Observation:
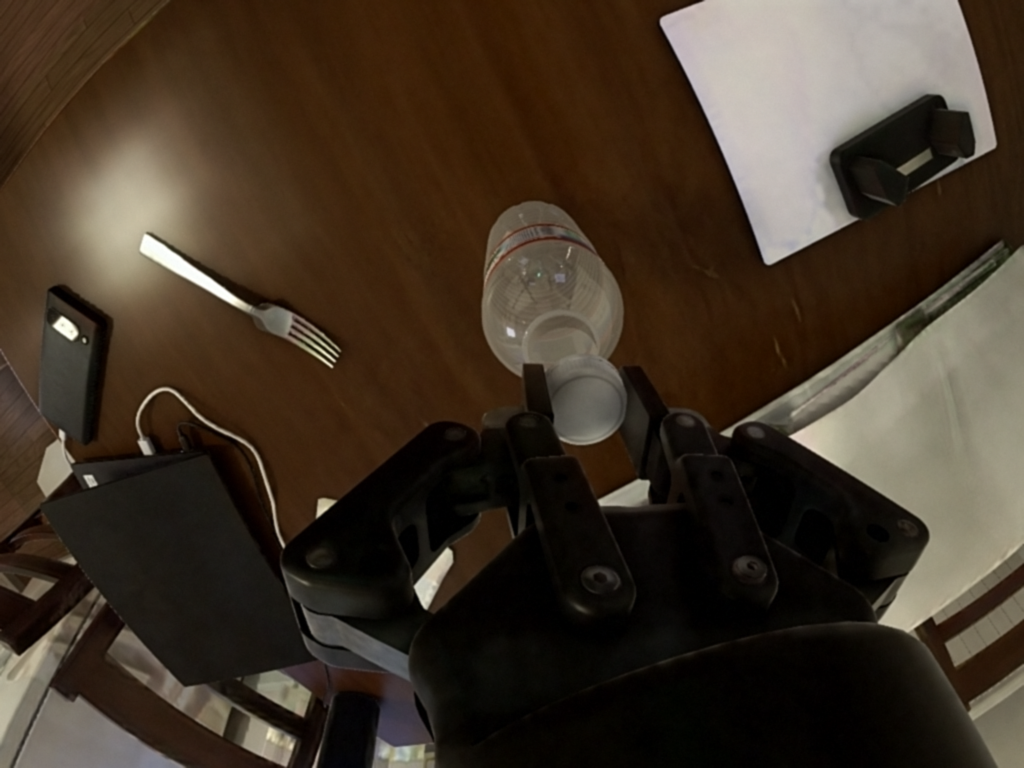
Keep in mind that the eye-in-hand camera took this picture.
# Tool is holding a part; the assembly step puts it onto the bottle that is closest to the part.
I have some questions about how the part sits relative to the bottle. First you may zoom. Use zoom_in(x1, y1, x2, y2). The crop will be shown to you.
zoom_in(490, 300, 660, 470)
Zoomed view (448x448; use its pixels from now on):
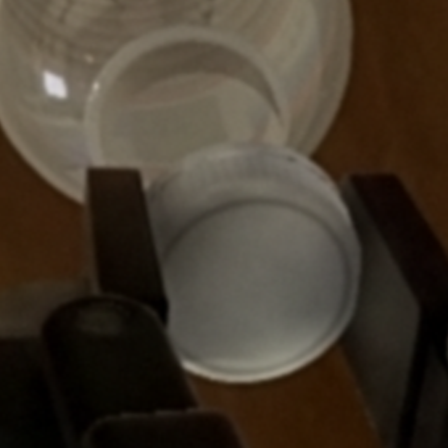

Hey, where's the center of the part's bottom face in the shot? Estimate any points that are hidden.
(238,244)

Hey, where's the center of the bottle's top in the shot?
(196,156)

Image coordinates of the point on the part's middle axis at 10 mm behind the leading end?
(250,282)

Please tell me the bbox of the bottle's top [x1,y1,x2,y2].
[106, 71, 285, 236]

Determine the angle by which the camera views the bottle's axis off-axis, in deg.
26.0°

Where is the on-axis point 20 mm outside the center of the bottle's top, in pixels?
(214,225)

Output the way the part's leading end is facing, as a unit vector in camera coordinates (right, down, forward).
[-0.03, -0.45, 0.89]

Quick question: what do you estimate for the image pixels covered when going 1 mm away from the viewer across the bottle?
6.6

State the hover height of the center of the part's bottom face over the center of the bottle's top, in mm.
16.6 mm

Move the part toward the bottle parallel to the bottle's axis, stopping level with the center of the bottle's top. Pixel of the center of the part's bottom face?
(222,186)

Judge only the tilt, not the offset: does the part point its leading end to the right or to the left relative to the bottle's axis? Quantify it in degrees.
Left, 0.8°

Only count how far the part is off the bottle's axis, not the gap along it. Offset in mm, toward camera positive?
-5.4 mm
